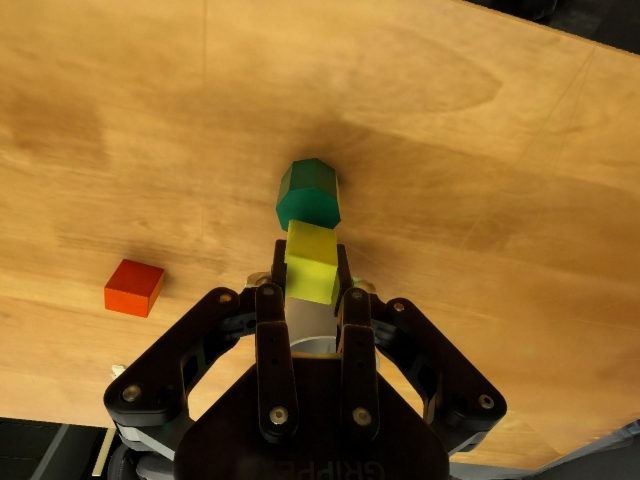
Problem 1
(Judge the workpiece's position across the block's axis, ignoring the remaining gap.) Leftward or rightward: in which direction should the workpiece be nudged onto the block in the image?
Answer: Leftward

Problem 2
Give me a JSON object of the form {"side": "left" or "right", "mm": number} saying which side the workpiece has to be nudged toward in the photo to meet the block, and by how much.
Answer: {"side": "left", "mm": 2}

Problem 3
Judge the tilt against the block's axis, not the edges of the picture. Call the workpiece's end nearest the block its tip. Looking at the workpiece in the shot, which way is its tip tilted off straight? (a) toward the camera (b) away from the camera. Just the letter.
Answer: b

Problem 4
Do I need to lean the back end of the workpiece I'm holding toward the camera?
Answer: No.

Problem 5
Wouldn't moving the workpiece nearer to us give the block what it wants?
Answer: Yes

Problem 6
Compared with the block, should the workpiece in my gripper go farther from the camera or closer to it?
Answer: It should go closer to the camera.

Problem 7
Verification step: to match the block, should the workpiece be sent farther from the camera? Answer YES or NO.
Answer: NO
